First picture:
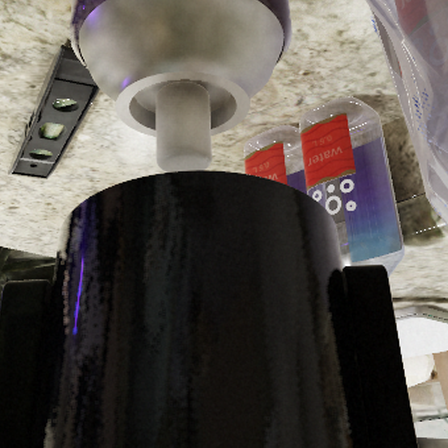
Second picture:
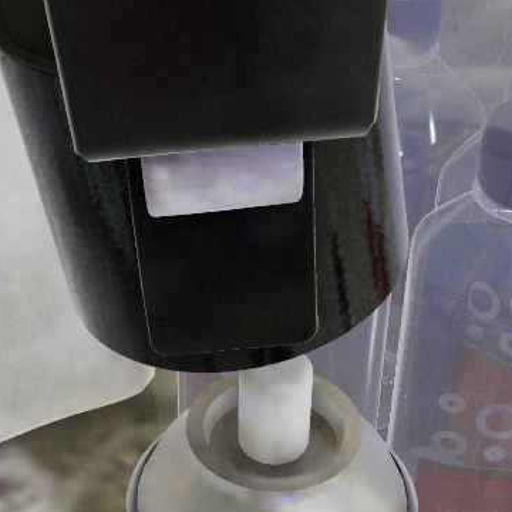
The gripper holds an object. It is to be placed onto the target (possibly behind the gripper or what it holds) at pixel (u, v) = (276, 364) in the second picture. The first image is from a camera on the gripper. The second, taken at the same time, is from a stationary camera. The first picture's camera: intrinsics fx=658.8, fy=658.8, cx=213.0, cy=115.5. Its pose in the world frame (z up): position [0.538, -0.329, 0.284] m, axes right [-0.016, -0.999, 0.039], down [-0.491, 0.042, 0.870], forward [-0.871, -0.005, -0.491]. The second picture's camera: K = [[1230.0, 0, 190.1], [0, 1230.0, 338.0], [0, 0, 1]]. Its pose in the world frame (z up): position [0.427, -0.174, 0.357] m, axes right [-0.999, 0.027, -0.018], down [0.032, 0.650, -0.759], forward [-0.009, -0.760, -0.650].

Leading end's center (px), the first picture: (198, 247)
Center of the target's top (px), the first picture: (184, 165)
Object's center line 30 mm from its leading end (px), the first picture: (200, 416)
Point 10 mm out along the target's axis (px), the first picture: (185, 209)
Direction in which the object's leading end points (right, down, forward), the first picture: [-0.02, -0.78, 0.63]
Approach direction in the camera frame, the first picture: [-0.04, -0.87, 0.49]
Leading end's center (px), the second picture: (236, 255)
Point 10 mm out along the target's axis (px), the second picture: (277, 316)
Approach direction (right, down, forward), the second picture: [0.02, 0.76, 0.65]
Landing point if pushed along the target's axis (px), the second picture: (236, 354)
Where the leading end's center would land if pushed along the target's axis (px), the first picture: (196, 151)
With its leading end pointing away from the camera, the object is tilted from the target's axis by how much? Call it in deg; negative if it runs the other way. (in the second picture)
2
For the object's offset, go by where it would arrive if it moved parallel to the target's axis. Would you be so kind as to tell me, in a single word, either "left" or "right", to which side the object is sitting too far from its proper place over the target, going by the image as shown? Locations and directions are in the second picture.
left
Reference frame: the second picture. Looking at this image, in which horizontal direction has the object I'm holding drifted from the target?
To the left.
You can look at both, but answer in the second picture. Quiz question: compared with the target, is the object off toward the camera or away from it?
Away from it
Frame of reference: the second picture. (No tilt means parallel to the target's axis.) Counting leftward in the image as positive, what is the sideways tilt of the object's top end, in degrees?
10°
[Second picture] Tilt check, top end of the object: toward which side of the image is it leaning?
Left
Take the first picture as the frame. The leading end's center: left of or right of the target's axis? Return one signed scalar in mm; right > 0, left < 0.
2.6
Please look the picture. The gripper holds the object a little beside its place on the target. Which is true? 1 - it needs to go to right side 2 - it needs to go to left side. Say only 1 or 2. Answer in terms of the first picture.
2
